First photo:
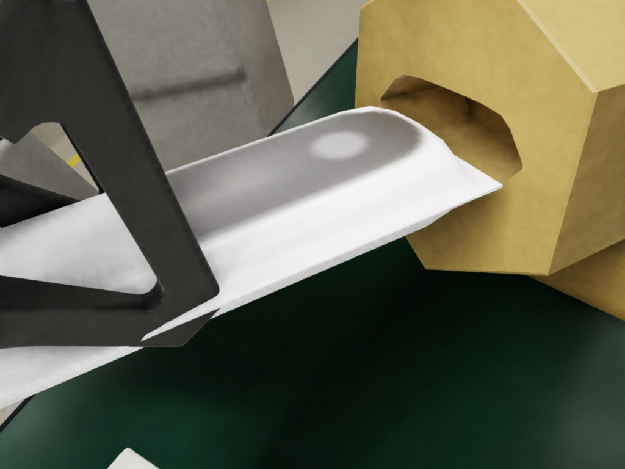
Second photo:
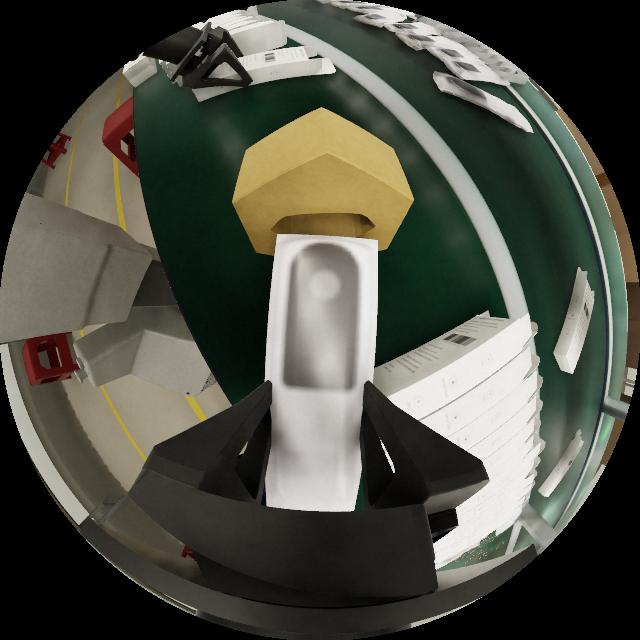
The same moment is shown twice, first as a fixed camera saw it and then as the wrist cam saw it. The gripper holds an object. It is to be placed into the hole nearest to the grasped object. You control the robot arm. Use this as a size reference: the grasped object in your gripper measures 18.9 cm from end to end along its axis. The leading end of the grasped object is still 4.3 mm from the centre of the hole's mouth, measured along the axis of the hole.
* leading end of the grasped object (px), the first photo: (435, 144)
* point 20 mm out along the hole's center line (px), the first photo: (387, 145)

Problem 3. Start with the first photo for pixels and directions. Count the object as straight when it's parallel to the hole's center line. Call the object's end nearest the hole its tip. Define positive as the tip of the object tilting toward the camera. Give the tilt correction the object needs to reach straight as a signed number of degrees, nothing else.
-9.4

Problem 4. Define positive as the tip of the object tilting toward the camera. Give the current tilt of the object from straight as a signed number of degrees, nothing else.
9.4
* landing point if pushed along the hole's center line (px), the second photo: (327, 229)
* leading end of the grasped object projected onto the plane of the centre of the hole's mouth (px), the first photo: (447, 141)
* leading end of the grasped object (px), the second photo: (327, 236)

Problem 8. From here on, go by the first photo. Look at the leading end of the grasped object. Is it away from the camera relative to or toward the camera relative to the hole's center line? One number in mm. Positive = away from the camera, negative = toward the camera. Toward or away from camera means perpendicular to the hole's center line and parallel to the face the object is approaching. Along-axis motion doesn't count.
-0.2

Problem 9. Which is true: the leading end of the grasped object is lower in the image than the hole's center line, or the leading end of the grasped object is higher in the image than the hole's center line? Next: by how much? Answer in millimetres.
3.4 mm lower

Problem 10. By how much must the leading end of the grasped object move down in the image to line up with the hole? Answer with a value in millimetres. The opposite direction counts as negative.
-3.4

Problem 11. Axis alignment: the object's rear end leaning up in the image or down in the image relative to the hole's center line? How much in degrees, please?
3.9° down

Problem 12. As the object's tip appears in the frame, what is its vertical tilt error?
Tip tilted up
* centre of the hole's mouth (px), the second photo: (323, 226)
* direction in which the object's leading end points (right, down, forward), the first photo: [0.88, -0.36, 0.30]
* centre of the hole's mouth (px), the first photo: (443, 129)
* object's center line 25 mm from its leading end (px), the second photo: (324, 281)
